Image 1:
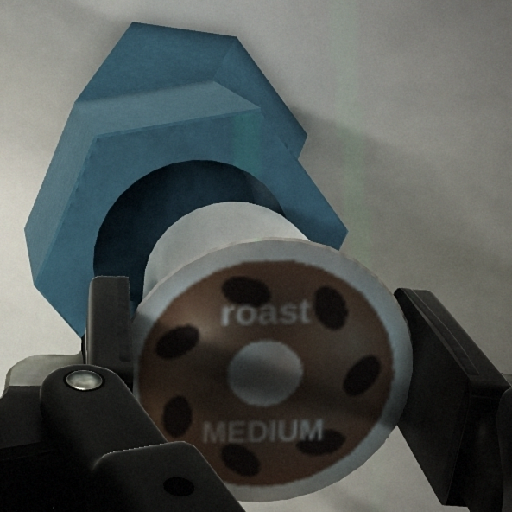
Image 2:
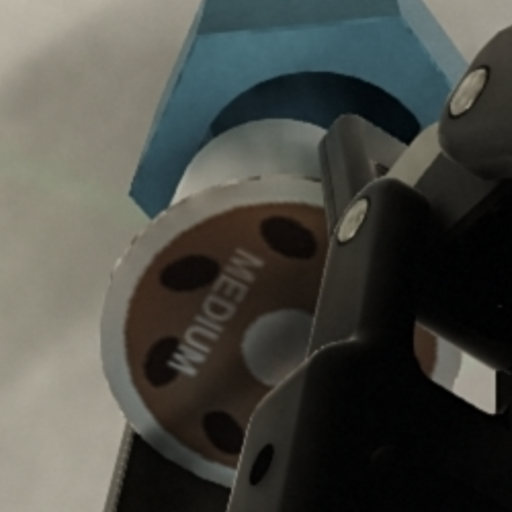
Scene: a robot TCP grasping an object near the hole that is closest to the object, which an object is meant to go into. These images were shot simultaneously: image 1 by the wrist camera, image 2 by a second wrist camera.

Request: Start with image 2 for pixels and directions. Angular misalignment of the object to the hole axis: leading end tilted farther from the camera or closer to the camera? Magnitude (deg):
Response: Farther, 7°
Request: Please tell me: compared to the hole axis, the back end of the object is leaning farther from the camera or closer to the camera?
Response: Closer
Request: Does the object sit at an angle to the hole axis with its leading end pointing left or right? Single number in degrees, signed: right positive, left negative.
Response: -2
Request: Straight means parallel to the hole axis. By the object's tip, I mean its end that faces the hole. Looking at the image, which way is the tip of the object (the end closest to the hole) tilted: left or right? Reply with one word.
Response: left
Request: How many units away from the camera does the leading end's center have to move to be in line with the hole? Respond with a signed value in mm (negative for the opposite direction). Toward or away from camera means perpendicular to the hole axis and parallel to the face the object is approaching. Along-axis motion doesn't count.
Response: -4.1
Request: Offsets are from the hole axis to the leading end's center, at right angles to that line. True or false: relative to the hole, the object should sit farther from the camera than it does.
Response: False
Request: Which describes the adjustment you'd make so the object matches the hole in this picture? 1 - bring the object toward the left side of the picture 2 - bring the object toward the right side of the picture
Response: 2
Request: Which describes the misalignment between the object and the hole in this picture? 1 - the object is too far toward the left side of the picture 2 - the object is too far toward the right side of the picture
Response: 1
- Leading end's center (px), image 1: (227, 280)
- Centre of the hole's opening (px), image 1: (193, 258)
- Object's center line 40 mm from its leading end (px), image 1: (260, 367)
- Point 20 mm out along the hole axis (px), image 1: (216, 292)
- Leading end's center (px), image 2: (277, 209)
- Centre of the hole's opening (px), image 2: (315, 181)
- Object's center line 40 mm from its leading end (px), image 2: (280, 329)
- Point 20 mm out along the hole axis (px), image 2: (315, 242)
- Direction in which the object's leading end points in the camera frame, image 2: [0.01, -0.30, 0.95]
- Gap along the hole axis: 3.8 mm
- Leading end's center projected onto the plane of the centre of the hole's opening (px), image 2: (277, 198)
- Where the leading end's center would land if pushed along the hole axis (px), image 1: (223, 274)
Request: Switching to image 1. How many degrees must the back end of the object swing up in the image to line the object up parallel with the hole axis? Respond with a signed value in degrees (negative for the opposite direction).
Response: +2
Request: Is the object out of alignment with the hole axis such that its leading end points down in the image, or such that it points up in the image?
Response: Up
